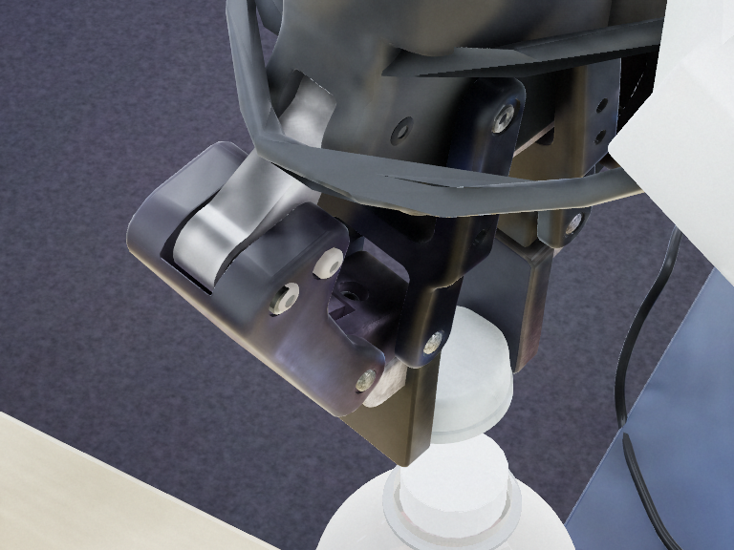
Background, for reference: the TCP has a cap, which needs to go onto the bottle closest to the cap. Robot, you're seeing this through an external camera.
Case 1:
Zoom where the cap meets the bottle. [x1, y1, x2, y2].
[270, 240, 580, 550]
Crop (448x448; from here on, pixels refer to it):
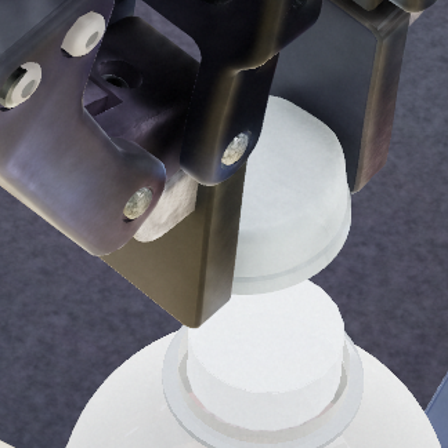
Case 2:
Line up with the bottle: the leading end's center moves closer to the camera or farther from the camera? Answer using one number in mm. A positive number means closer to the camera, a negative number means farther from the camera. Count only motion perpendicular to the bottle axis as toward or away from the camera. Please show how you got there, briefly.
Leading end at (248, 217), bottle at (266, 329)
Gap along the axis ≈ 22.6 mm
Pushed straight on, it lands at (242, 318)
Its miss has a component of 9.3 px farther from the camera
Scale that way ≈ 5.58 px/mm
Offset = 9.3 / 5.58 = 1.7 mm
Final answer: 1.7
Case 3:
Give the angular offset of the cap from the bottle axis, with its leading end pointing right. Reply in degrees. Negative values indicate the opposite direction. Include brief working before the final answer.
Leading end at (248, 217)
10 mm back along its center line: (245, 168)
If it were straight, that would be at (251, 171)
The difference has a component of 6.5 px left
At about 7.42 px/mm, that's 6.5 / 7.42 = 0.9 mm
Its top leans asin(0.9 / 10) = 5° that way, so its leading end points right
Final answer: 5
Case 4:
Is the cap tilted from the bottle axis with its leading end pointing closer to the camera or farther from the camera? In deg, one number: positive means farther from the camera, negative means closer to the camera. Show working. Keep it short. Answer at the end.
Leading end at (248, 217)
10 mm back along its center line: (245, 168)
If it were straight, that would be at (251, 171)
The difference has a component of 1.9 px farther from the camera
At about 5.64 px/mm, that's 1.9 / 5.64 = 0.3 mm
Its top leans asin(0.3 / 10) = 2° that way, so its leading end points closer to the camera
Final answer: -2
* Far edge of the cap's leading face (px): (254, 142)
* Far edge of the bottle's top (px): (270, 267)
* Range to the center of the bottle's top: 46.6 cm
